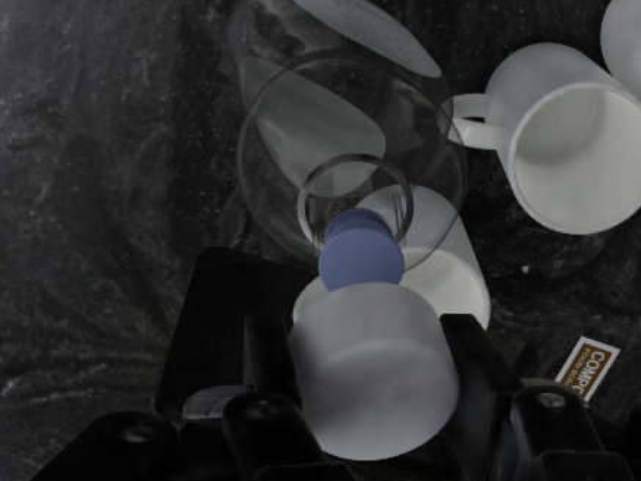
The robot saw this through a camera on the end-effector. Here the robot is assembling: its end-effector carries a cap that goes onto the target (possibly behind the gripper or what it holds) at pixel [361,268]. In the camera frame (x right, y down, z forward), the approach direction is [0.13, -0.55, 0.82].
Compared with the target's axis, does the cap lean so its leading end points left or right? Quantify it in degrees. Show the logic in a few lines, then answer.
Leading end at (364, 345)
10 mm back along its center line: (373, 379)
If it were straight, that would be at (365, 375)
The difference has a component of 7.0 px right
At about 5.19 px/mm, that's 7.0 / 5.19 = 1.3 mm
Its rear end leans asin(1.3 / 10) = 7° that way, so its leading end points left
So: Left, 7°
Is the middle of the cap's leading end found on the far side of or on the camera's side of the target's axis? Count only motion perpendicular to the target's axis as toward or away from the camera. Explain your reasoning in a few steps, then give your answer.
Leading end at (364, 345), target at (361, 268)
Gap along the axis ≈ 35.5 mm
Pushed straight on, it lands at (359, 261)
Its miss has a component of 6.7 px towards the camera
Scale that way ≈ 3.7 px/mm
Offset = 6.7 / 3.7 = 1.8 mm
So: Camera's side
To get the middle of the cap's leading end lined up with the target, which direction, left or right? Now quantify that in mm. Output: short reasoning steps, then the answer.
Leading end at (364, 345), target at (361, 268)
Gap along the axis ≈ 35.5 mm
Pushed straight on, it lands at (359, 261)
Its miss has a component of 1.7 px left
Scale that way ≈ 4.19 px/mm
Offset = 1.7 / 4.19 = 0.4 mm
So: Right, 0.4 mm
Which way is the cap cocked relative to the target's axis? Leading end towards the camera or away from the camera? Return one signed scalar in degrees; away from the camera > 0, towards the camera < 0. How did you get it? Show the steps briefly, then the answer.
Leading end at (364, 345)
10 mm back along its center line: (373, 379)
If it were straight, that would be at (365, 375)
The difference has a component of 5.2 px away from the camera
At about 4.2 px/mm, that's 5.2 / 4.2 = 1.2 mm
Its rear end leans asin(1.2 / 10) = 7° that way, so its leading end points towards the camera
So: -7
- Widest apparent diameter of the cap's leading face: 158 px
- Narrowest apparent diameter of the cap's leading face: 118 px
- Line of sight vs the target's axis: 29°
